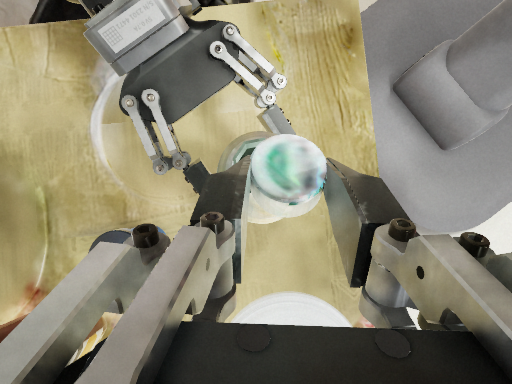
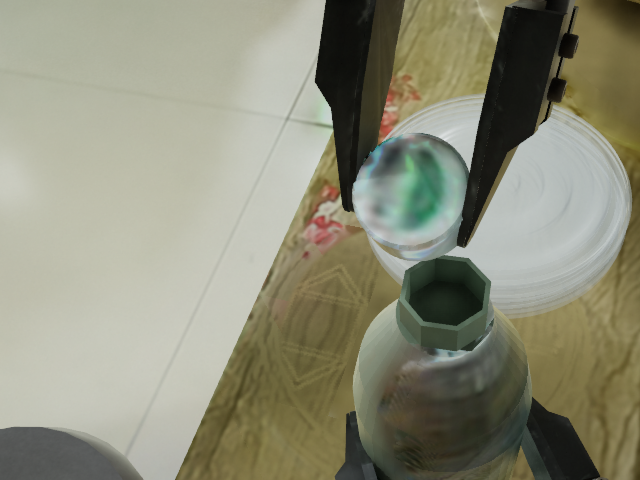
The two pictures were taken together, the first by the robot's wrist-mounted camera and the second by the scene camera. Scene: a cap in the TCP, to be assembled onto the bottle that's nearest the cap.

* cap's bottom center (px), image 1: [285, 184]
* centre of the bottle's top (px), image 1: [258, 163]
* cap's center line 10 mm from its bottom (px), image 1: [287, 171]
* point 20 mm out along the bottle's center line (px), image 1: [258, 156]
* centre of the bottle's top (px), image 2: [445, 290]
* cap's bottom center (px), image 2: [419, 205]
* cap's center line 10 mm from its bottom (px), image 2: [412, 194]
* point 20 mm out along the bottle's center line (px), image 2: [447, 246]
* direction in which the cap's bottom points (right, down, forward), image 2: [0.27, 0.25, 0.93]
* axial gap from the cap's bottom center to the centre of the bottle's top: 19 mm
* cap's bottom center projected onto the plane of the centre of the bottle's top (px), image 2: [419, 247]
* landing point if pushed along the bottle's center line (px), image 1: [283, 187]
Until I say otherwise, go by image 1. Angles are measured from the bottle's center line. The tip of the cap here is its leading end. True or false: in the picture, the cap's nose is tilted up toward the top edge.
False
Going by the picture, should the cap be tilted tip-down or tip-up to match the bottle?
tip-up
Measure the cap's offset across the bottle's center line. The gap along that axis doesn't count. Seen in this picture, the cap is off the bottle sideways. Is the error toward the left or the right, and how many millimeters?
Toward the right, 11 mm
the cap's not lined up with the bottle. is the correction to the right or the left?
to the left
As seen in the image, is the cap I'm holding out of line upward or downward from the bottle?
downward
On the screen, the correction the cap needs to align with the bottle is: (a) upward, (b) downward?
(a) upward
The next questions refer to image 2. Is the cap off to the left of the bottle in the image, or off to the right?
It's off to the left.
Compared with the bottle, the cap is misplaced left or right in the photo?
Left
